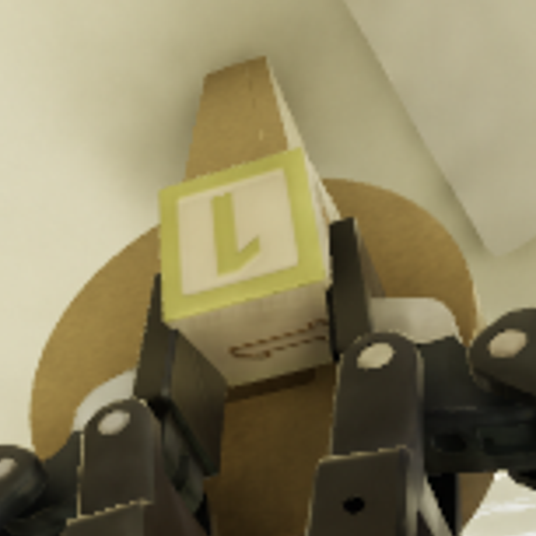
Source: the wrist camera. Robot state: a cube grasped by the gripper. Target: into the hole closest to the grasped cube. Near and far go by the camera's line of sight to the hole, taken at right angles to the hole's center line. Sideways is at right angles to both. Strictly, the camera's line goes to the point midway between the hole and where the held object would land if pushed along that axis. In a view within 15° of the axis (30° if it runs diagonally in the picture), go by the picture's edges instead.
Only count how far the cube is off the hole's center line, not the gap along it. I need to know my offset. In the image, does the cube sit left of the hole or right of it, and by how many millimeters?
Right of it, 12.7 mm

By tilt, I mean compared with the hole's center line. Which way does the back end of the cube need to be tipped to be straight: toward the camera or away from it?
The back end needs to be tipped away from the camera.

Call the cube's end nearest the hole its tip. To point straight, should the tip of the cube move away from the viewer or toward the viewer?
toward

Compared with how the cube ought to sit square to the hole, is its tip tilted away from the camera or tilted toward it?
Away from the camera
